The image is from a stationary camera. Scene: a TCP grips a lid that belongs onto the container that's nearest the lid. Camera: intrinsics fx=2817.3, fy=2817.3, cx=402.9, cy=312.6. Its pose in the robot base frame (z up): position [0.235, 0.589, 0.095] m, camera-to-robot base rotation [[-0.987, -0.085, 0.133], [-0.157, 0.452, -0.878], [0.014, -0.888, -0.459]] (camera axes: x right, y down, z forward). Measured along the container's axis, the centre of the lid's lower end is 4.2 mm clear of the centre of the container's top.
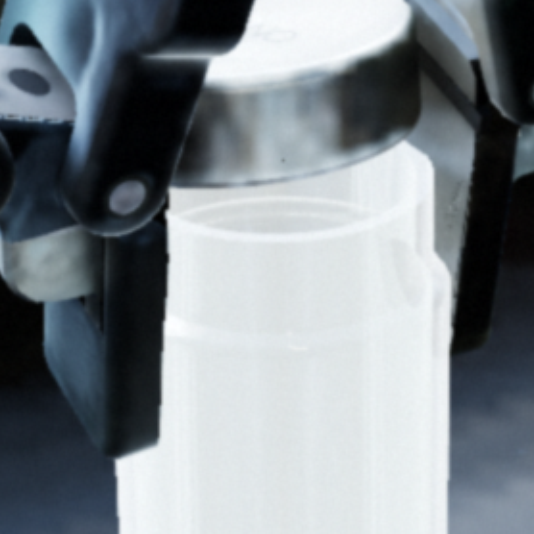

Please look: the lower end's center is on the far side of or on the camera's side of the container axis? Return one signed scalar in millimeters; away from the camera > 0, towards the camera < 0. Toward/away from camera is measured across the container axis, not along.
5.0
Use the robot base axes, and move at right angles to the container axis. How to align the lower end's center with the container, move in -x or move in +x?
-x
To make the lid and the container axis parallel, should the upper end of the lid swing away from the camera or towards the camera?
towards
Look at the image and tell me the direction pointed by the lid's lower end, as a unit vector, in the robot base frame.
[-0.09, 0.06, -0.99]
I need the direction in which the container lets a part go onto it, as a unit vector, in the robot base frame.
[0.00, 0.00, -1.00]
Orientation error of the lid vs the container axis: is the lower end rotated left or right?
right
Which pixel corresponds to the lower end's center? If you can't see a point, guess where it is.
(244, 125)
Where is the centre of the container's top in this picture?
(277, 173)
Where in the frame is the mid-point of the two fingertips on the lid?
(264, 365)
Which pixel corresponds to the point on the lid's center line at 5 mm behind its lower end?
(240, 87)
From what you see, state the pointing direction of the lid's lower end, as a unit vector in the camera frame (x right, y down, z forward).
[0.06, 0.92, 0.40]
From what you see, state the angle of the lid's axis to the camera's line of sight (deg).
70.7
